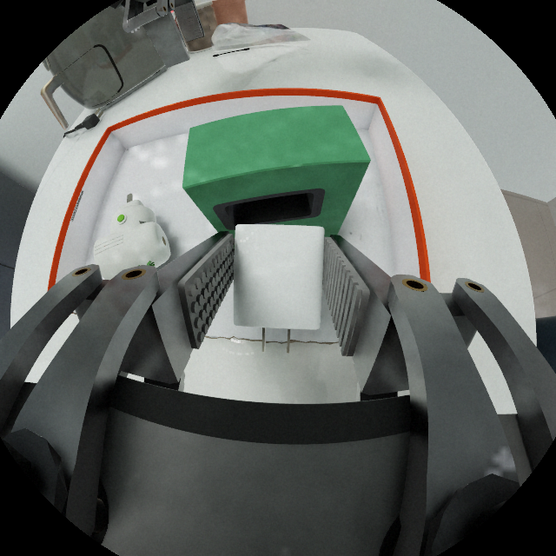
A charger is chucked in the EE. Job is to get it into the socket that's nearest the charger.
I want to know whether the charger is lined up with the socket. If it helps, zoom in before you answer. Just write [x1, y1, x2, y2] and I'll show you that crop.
[160, 110, 440, 390]
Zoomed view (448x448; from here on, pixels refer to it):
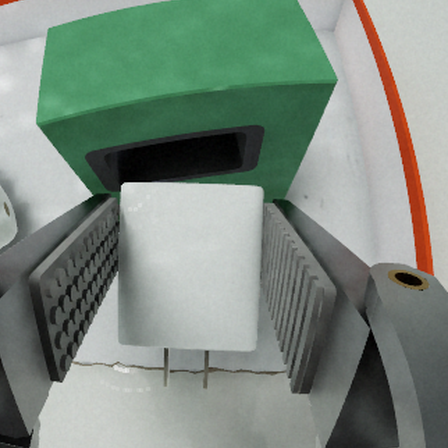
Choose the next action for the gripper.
Tilt the charger's back end 11 deg to the right and 15 deg nearer to the camera, pivoting on its leading end. Move the charger 3.4 mm to the left and 3.7 mm nearer to the camera. Then guide it straight in.
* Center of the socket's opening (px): (177, 160)
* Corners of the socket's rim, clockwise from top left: (101, 154), (247, 131), (242, 168), (120, 187)
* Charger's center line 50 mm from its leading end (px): (187, 348)
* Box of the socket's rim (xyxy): [101, 131, 247, 187]
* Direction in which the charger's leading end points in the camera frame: [0.04, -1.00, -0.06]
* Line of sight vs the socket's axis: 60 deg
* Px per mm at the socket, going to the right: 3.2
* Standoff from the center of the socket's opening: 8.7 mm
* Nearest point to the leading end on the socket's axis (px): (181, 185)
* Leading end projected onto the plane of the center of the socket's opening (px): (189, 164)
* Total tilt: 18 deg
